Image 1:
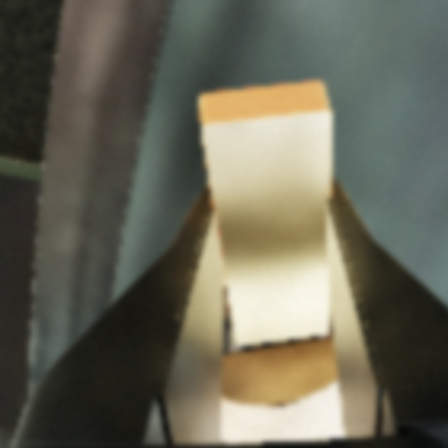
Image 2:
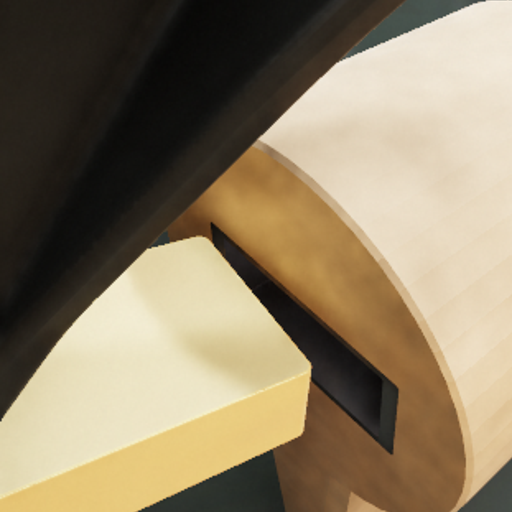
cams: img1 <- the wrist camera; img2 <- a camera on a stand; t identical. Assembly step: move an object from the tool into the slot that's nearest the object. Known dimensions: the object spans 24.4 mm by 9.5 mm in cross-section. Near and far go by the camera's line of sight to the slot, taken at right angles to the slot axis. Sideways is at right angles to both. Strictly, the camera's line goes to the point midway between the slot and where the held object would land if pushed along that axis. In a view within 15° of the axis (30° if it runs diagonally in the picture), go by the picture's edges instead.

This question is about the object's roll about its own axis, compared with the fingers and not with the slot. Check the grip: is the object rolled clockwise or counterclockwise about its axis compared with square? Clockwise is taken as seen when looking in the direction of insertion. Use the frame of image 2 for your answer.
counterclockwise
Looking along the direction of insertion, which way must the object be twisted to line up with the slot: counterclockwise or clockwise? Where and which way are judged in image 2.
clockwise
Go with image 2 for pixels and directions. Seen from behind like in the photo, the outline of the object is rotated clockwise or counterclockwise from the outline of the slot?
counterclockwise
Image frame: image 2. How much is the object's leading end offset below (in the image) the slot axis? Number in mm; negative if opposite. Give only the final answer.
-4
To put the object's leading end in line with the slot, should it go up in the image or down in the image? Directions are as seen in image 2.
down
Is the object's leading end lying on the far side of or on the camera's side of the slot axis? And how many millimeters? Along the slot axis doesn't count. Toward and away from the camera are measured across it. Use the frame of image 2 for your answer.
2 mm to the camera's side
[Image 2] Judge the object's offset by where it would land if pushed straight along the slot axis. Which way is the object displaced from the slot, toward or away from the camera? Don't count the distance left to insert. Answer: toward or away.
toward
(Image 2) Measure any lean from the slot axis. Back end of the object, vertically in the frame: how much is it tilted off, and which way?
14°, up
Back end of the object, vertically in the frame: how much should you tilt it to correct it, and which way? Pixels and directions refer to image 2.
14°, down
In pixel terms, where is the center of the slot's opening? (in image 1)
(277, 327)
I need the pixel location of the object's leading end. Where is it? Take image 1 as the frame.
(281, 325)
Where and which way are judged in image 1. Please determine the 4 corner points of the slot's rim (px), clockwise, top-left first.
(230, 319), (324, 304), (327, 335), (229, 351)
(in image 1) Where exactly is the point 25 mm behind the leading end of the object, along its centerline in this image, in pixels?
(276, 266)
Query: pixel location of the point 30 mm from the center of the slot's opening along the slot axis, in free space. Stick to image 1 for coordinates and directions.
(249, 245)
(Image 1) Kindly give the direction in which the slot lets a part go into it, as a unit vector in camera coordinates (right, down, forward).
[0.19, 0.76, 0.62]
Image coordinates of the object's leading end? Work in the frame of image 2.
(254, 329)
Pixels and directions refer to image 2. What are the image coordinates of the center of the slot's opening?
(300, 337)
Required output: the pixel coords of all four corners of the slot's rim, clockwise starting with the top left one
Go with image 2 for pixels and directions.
(223, 237), (383, 379), (378, 438), (230, 301)
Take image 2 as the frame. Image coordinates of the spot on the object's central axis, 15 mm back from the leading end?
(103, 382)
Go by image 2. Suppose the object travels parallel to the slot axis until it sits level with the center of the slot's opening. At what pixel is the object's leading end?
(288, 307)
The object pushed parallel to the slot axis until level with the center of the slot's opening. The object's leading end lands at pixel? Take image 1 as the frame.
(284, 336)
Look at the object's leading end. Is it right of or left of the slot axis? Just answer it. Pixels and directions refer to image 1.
right
